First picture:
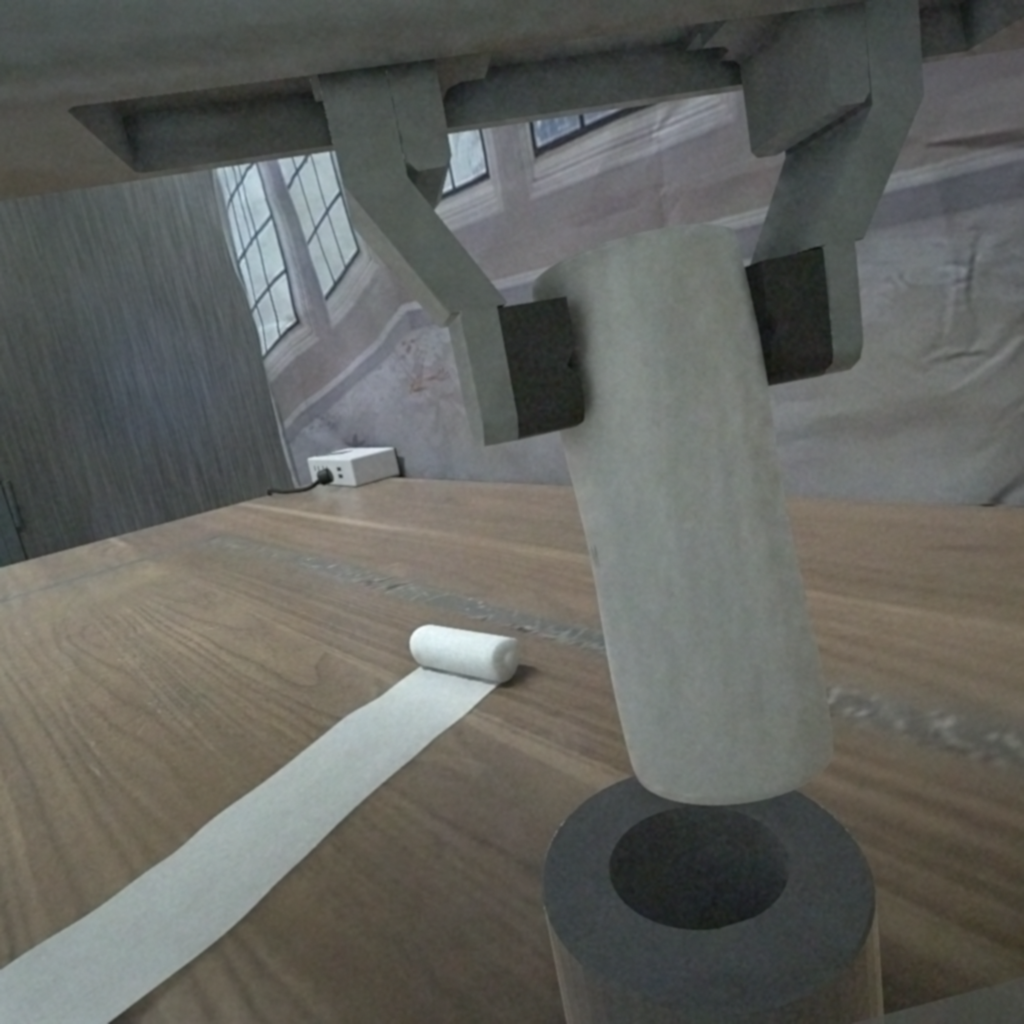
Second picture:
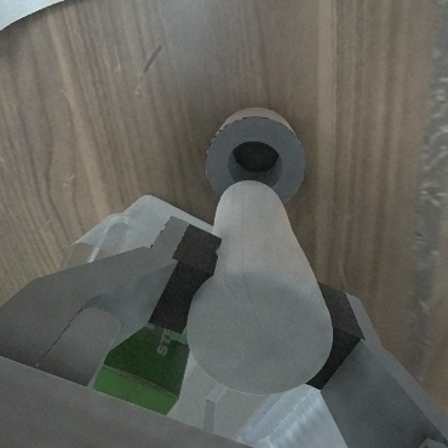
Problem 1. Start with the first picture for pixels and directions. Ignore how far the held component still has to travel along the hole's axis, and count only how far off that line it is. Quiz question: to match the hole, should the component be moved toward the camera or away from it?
Away from it
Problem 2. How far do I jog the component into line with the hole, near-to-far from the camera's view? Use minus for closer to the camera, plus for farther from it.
+10 mm
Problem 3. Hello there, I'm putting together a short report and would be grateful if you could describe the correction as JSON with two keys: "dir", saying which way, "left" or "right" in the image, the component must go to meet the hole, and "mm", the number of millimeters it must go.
{"dir": "left", "mm": 8}
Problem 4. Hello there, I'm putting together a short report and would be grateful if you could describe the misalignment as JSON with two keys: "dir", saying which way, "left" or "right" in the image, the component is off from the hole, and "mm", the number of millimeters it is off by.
{"dir": "right", "mm": 8}
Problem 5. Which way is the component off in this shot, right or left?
It's off to the right.
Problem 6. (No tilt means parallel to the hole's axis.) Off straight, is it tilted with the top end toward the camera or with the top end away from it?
Top away
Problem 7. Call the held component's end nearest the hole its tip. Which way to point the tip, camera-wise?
Away from the camera.
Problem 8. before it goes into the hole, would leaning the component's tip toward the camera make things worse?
yes
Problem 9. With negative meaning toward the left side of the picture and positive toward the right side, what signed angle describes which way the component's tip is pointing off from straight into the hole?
+4°
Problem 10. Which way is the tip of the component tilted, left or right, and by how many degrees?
Right, 4 degrees
